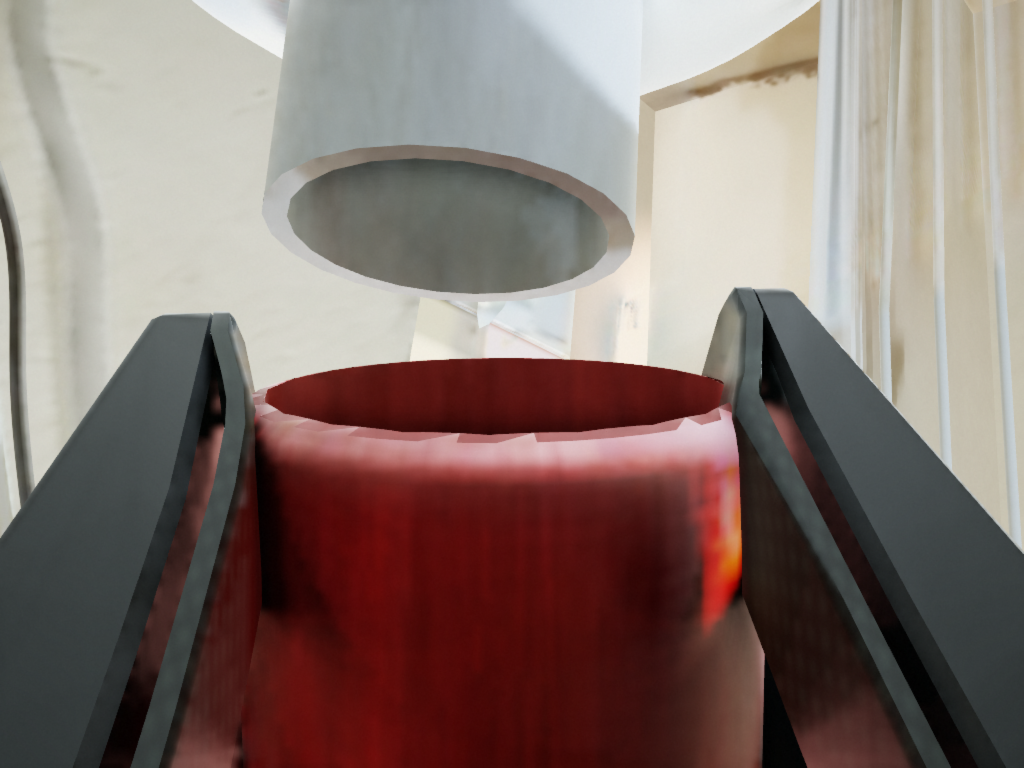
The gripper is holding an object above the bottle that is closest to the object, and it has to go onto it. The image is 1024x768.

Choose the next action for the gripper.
Tilt the object's back end 5.2 degrees left and 26.1 degrees closer to the camera, pivoting on its leading end. Move the object 3.5 mm left and 6.3 mm farther from the camera. Then push it straight on.
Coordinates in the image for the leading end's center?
[499, 387]
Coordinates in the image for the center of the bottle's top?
[448, 235]
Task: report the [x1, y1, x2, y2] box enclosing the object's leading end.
[228, 351, 767, 441]
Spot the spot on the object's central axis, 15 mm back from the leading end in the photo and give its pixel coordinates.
[501, 655]
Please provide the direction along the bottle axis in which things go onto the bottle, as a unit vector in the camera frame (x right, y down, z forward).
[0.06, -0.95, 0.29]
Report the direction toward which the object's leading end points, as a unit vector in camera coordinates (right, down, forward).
[-0.01, -0.99, -0.16]
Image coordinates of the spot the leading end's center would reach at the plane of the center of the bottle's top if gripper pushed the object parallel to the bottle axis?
[512, 194]
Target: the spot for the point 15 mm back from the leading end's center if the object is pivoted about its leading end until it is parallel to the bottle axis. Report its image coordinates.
[478, 676]
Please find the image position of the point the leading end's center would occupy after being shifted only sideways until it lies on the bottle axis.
[433, 413]
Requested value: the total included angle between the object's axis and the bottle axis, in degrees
26.6
